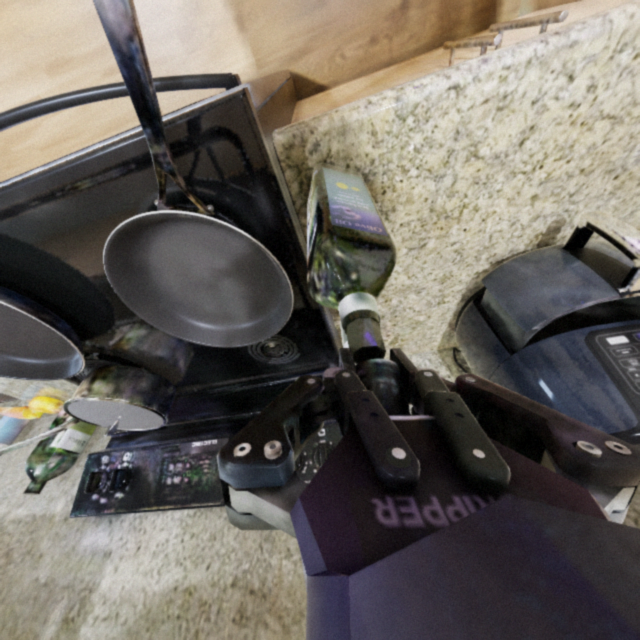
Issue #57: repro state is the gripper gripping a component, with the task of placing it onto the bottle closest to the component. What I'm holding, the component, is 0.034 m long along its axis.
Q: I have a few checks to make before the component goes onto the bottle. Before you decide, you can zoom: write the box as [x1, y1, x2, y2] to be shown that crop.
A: [330, 320, 430, 420]
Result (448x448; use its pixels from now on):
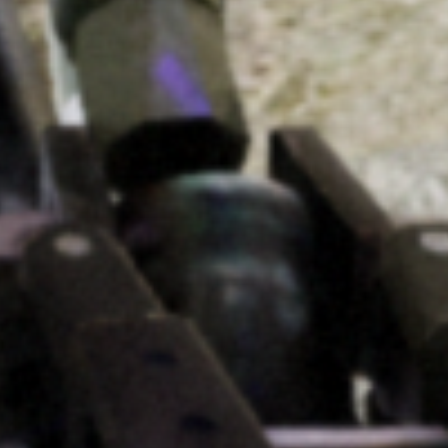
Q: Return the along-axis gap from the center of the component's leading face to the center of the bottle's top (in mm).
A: 14
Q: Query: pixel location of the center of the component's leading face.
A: (199, 230)
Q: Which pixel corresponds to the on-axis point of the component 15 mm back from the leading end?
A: (217, 328)
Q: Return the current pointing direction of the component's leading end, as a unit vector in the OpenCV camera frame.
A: [0.00, -0.74, 0.67]
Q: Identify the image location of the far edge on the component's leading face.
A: (209, 279)
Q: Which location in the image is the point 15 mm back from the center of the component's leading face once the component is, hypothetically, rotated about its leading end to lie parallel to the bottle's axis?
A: (220, 328)
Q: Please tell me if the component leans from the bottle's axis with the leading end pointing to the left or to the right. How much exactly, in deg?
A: 2° right
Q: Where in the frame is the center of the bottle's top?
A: (169, 162)
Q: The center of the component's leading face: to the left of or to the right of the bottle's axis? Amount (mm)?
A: 2 mm right
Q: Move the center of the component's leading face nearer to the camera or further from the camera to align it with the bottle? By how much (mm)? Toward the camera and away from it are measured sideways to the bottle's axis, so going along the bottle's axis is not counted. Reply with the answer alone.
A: 3 mm further
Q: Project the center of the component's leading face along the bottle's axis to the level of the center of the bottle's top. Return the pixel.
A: (181, 150)
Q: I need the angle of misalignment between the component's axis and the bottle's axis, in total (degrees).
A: 2
